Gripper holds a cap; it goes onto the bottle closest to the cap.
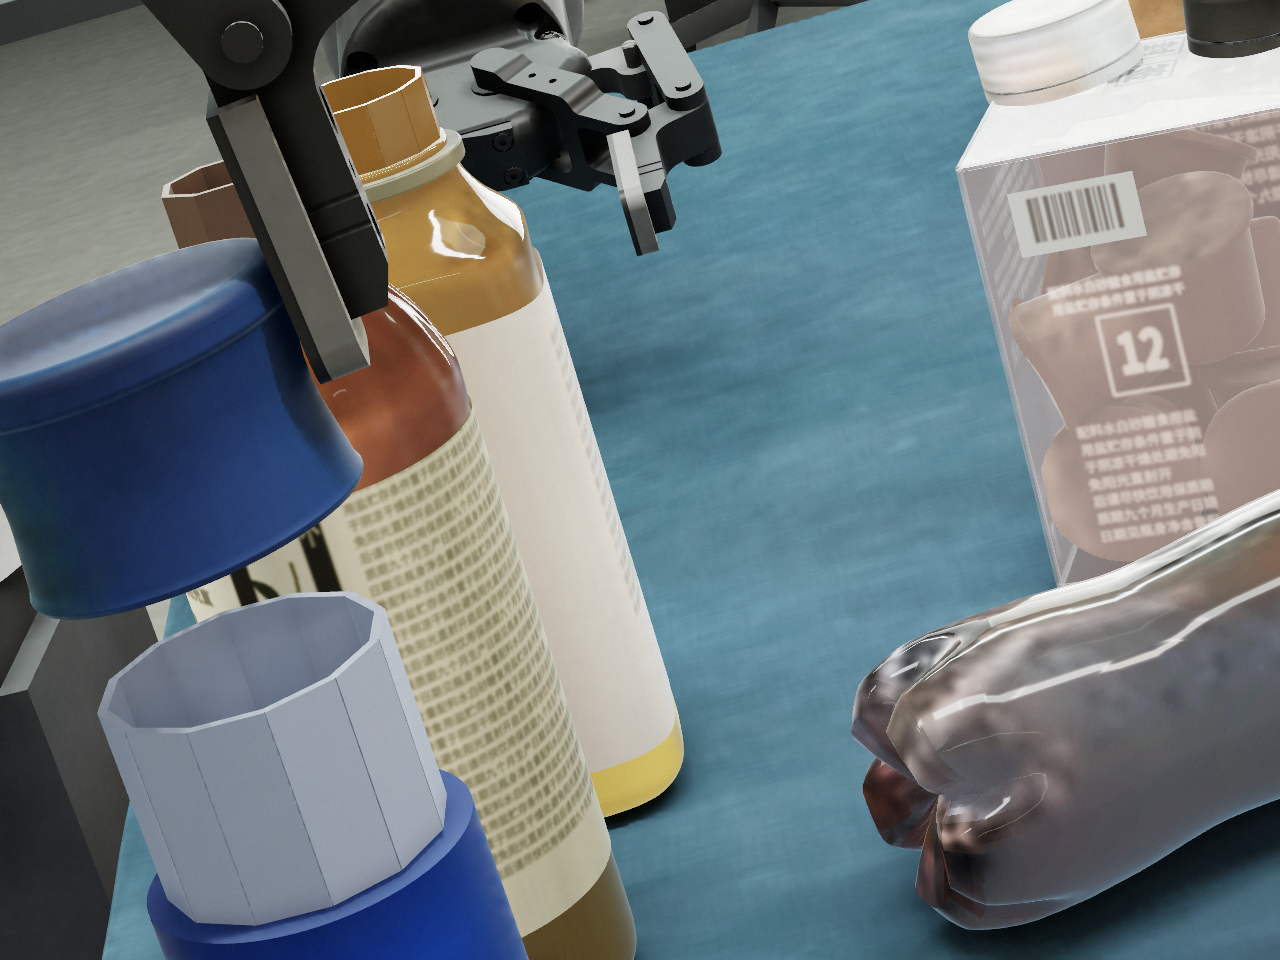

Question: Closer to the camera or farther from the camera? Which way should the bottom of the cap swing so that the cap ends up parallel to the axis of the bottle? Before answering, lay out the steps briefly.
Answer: Bottom at [199, 534]
30 mm back along its center line: [107, 327]
If it were straight, that would be at [124, 324]
The difference has a component of 3.5 px farther from the camera
At about 2.0 px/mm, that's 3.5 / 2.0 = 1.8 mm
Its top leans asin(1.8 / 30) = 3° that way, so its bottom points closer to the camera
Answer: Farther
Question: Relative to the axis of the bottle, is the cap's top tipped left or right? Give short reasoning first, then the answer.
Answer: Bottom at [199, 534]
30 mm back along its center line: [107, 327]
If it were straight, that would be at [124, 324]
The difference has a component of 17.6 px left
At about 7.91 px/mm, that's 17.6 / 7.91 = 2.2 mm
Its top leans asin(2.2 / 30) = 4° that way, so its bottom points right
Answer: Left
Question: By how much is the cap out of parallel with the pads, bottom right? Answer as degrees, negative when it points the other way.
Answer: 0
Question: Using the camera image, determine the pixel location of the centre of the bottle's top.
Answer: [242, 660]
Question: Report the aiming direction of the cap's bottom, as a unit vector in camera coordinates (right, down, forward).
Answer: [0.35, 0.89, 0.30]
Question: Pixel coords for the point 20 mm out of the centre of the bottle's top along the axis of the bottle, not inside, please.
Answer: [193, 524]
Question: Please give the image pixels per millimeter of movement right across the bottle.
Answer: 7.7
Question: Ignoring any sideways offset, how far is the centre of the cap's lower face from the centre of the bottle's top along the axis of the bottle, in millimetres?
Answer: 17.3 mm
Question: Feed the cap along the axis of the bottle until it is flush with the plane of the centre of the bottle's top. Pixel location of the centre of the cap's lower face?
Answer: [240, 650]
